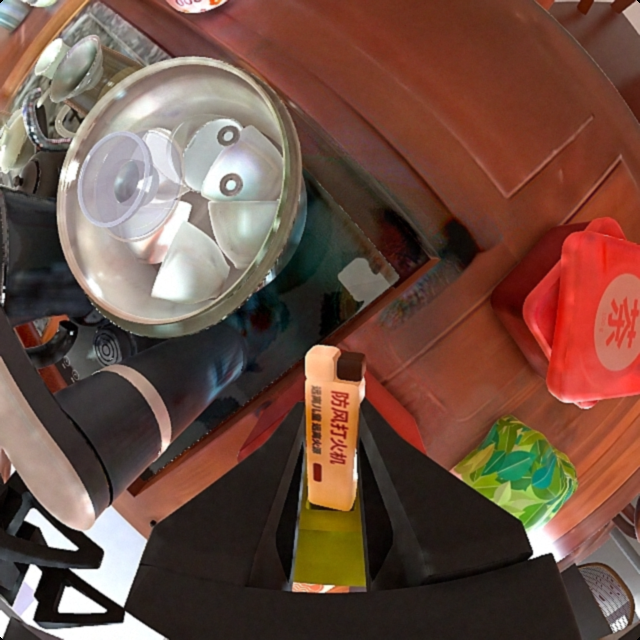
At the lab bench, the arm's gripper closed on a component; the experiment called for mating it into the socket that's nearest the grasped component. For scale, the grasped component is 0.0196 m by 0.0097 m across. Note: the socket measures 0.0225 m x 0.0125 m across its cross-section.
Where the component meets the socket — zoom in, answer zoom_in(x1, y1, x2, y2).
zoom_in(230, 360, 450, 580)
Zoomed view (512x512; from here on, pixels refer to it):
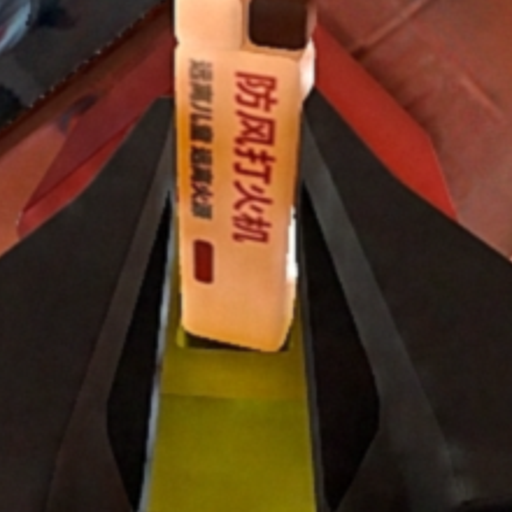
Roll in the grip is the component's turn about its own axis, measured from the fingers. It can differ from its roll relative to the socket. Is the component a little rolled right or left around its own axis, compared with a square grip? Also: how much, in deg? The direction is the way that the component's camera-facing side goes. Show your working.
Across its leading end, its midline runs from (190, 317) to (284, 339)
Square in the fingers, that would run from (187, 328) to (286, 328)
So it's rolled about 17° left
So: 17° left
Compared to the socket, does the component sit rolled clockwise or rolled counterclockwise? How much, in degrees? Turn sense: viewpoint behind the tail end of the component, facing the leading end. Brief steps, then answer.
Across its leading end, its midline runs from (190, 317) to (284, 339)
Matched to the socket, that would run from (188, 325) to (286, 331)
So it's rolled about 12° clockwise
So: 12° clockwise
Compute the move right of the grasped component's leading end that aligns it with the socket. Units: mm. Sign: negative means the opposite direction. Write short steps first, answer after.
Leading end at (237, 328), socket at (235, 328)
Gap along the axis ≈ 2.7 mm
Pushed straight in, it lands at (237, 338)
Its miss has a component of 1.1 px right
Scale that way ≈ 5.17 px/mm
Offset = 1.1 / 5.17 = 0.2 mm
So: -0.2
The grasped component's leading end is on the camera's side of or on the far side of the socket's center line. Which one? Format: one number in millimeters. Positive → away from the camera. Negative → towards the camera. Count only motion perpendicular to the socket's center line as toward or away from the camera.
-2.8
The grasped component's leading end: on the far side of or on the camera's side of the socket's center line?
camera's side
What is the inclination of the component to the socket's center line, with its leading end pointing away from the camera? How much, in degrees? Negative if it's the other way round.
5
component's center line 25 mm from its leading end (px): (240, 235)
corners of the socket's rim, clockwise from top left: (183, 305), (294, 310), (293, 352), (174, 346)
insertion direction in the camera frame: [0.02, 0.98, 0.18]
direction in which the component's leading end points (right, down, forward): [0.00, 0.96, 0.27]
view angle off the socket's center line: 46°
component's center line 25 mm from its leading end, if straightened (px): (237, 227)
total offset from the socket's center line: 2.8 mm
